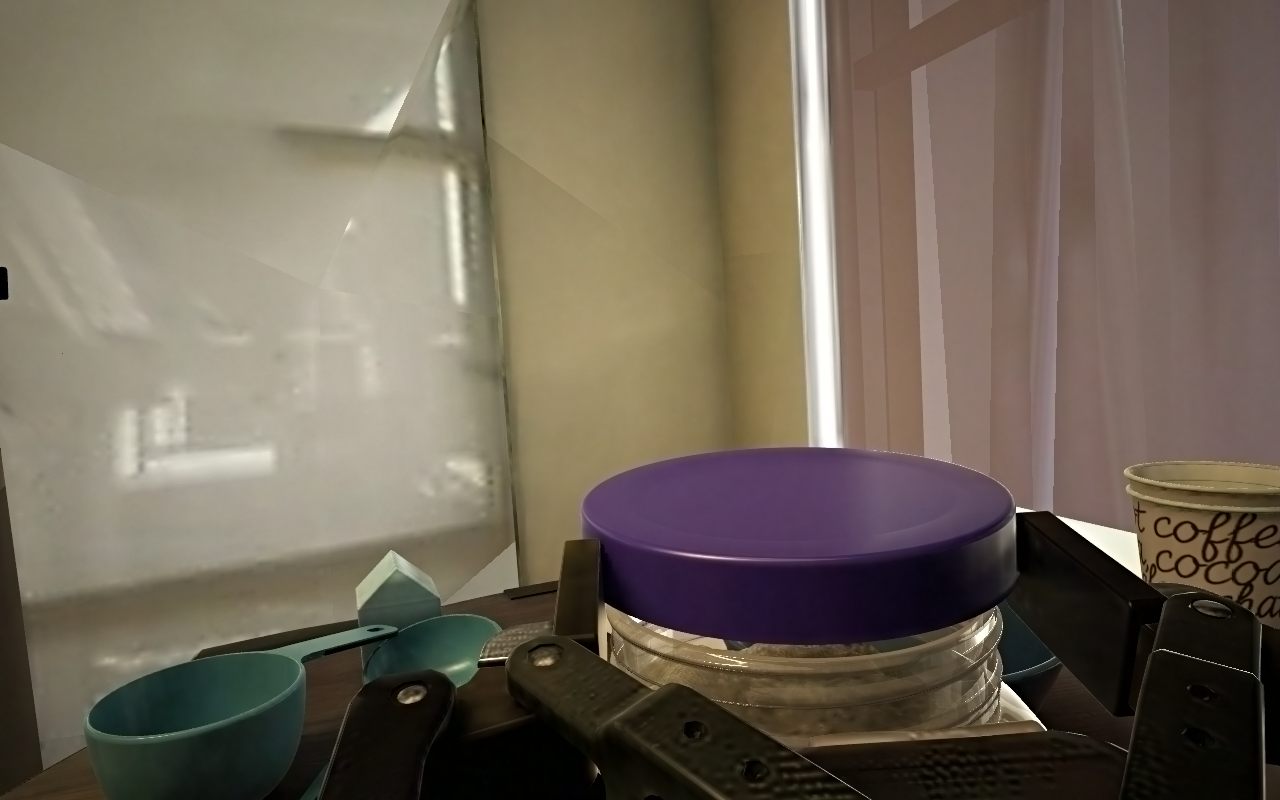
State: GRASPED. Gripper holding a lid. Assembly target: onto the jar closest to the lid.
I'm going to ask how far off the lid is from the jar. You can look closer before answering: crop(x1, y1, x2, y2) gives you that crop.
crop(420, 20, 1200, 800)
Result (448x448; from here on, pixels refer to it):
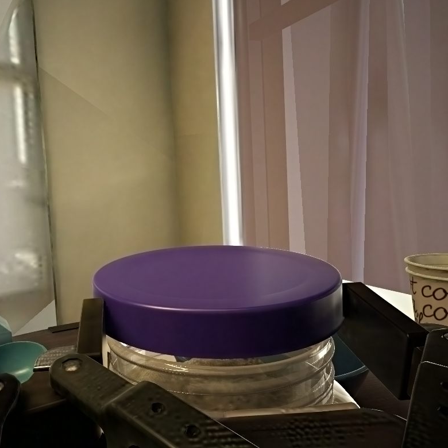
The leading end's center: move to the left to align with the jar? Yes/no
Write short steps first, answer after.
Leading end at [211, 304], jar at [215, 323]
Gap along the axis ≈ 7.8 mm
Pushed straight on, it lands at [212, 324]
Its miss has a component of 2.9 px to the left
Scale that way ≈ 2.55 px/mm
Offset = 2.9 / 2.55 = 1.1 mm
Final answer: no
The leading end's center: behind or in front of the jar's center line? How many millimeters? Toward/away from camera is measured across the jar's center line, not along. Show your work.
Leading end at [211, 304], jar at [215, 323]
Gap along the axis ≈ 7.8 mm
Pushed straight on, it lands at [212, 324]
Its miss has a component of 1.0 px toward the viewer
Scale that way ≈ 0.79 px/mm
Offset = 1.0 / 0.79 = 1.3 mm
Final answer: 1.3 mm in front
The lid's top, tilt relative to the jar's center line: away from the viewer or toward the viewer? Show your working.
If it were straight, the lid would be seen about 74° from end-on
It's seen about 71° from end-on
Its top leans 74 - 71 = 3° toward the viewer, so its leading end points away from the viewer
Final answer: toward
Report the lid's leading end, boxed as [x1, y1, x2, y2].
[93, 273, 344, 358]
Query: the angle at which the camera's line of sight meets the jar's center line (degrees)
72
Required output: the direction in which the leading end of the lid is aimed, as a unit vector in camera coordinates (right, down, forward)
[0.06, 0.99, 0.14]
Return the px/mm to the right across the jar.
2.5
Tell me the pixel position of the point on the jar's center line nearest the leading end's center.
[214, 303]
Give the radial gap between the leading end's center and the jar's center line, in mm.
1.7
